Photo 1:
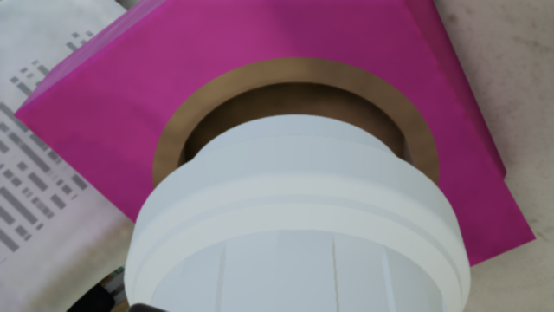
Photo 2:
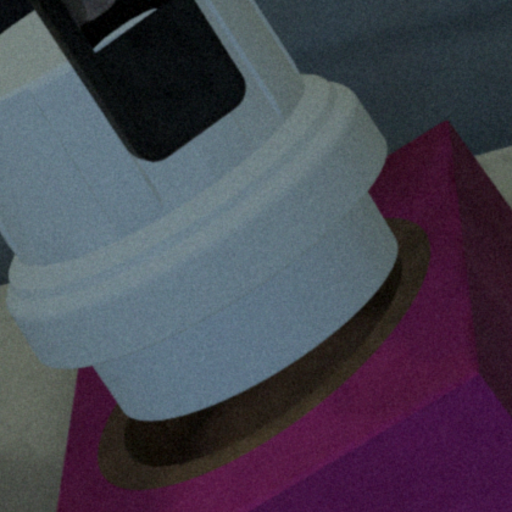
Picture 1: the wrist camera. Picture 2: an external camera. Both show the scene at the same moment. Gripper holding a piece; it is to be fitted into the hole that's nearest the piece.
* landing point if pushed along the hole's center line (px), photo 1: (294,198)
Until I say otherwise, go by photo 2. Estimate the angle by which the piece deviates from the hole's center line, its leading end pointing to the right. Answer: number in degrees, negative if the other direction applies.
-5
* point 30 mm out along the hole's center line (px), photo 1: (299,278)
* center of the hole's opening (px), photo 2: (261,349)
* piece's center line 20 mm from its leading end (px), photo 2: (201,233)
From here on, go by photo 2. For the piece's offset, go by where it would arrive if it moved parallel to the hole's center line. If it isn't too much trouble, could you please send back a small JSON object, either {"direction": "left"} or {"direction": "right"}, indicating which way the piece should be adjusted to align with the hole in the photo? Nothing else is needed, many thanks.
{"direction": "left"}
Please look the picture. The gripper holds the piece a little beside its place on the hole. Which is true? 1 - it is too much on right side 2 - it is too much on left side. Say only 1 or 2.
1
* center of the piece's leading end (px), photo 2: (258,323)
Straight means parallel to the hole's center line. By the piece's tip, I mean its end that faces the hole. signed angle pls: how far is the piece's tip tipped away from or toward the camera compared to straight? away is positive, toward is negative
-3°
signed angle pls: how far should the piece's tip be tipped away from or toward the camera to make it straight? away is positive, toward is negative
+3°
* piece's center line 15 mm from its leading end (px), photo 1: (295,254)
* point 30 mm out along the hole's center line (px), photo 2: (164,223)
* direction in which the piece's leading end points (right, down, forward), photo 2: [0.51, 0.81, 0.28]
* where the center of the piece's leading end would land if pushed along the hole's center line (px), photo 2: (270,338)
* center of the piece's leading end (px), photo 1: (294,207)
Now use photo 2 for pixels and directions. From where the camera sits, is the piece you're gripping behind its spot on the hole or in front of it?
Behind
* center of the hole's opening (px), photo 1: (295,189)
